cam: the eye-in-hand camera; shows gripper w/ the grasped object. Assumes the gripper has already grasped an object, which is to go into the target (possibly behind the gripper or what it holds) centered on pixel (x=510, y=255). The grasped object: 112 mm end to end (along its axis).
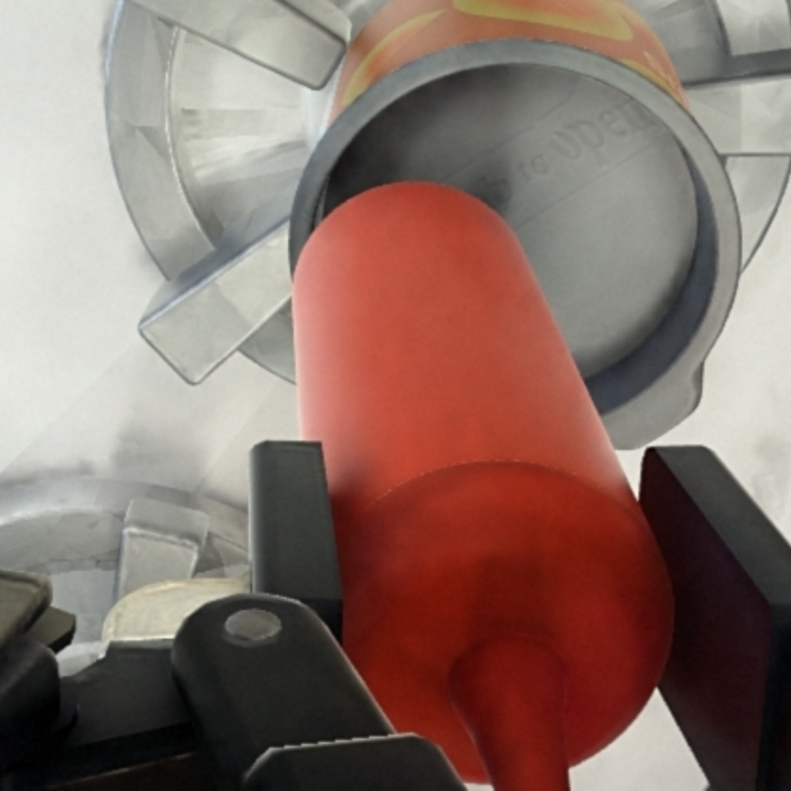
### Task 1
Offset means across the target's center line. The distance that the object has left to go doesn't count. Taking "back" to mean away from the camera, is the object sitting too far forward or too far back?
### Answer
too far back
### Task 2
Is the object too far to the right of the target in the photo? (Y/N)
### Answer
N
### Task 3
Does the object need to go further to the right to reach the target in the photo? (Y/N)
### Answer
Y
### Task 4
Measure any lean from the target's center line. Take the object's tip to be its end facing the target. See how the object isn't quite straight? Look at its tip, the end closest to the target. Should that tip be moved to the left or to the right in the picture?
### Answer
Right
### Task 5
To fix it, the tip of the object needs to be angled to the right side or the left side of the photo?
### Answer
It needs to be angled to the right side.
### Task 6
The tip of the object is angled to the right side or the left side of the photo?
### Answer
It is angled to the left side.
